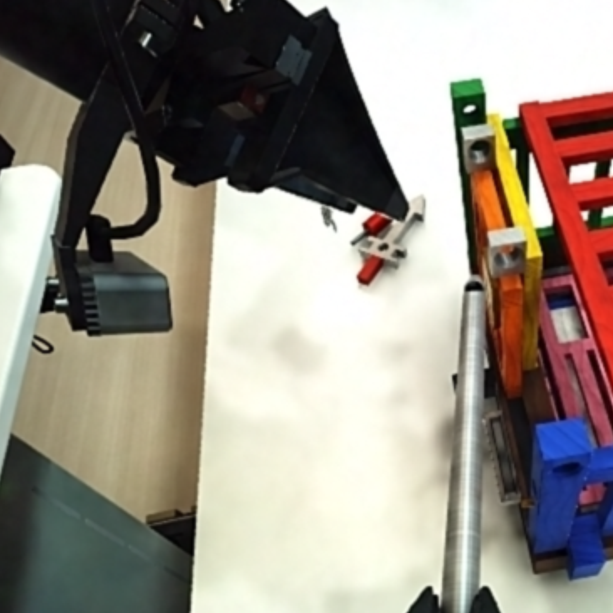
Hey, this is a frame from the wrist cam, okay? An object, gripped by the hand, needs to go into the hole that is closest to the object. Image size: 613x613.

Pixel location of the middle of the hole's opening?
(509, 257)
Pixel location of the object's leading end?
(475, 279)
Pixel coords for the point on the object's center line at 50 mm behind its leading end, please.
(470, 372)
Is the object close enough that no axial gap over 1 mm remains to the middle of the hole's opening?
no
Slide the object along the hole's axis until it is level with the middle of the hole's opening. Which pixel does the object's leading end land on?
(469, 254)
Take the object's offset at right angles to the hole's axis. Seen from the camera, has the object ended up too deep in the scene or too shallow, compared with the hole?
Too shallow
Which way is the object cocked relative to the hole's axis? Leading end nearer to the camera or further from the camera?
further
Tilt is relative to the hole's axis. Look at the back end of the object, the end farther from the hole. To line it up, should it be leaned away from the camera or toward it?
Away
